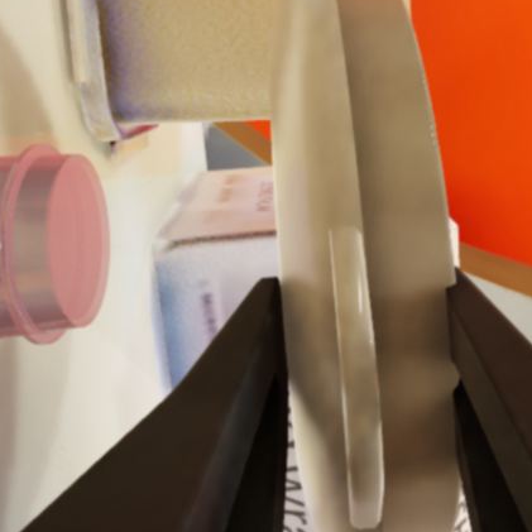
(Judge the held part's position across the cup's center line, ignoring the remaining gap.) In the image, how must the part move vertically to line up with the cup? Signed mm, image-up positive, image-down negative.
+6.7 mm
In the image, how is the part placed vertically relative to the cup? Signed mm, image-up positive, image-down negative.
-6.7 mm
